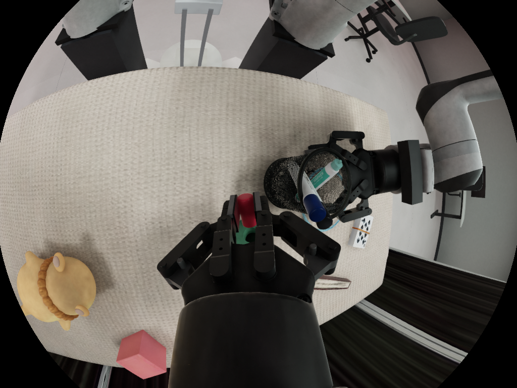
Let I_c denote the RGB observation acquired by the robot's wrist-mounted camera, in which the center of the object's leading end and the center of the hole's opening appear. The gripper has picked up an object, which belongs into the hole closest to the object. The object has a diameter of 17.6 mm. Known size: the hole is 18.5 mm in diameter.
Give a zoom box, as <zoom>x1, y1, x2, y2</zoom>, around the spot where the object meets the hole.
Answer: <zoom>200, 160, 300, 260</zoom>
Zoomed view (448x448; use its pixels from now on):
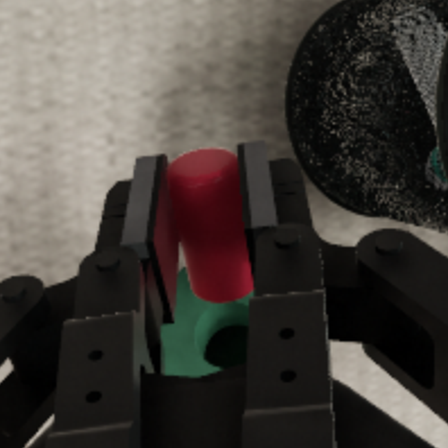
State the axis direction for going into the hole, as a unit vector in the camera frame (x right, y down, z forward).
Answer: [0.06, 0.49, 0.87]
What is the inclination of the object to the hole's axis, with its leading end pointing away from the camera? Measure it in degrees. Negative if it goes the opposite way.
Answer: -35
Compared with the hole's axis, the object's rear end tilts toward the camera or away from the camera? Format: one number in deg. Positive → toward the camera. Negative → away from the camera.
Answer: -35
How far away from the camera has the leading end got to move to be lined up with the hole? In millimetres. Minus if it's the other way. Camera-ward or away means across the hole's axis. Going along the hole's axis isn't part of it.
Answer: -9
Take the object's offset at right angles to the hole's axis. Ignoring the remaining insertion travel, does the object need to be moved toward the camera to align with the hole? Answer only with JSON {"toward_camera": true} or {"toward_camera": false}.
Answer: {"toward_camera": true}
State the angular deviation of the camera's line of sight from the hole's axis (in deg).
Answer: 18°
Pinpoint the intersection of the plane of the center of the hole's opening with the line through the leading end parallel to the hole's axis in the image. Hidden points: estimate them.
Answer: (231,301)
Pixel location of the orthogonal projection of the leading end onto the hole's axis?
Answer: (223,319)
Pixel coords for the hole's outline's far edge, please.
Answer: (218,303)
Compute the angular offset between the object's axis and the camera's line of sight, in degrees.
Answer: 56°
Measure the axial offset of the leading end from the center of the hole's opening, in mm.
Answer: 13 mm
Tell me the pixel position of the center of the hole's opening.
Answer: (229,334)
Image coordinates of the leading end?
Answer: (226,284)
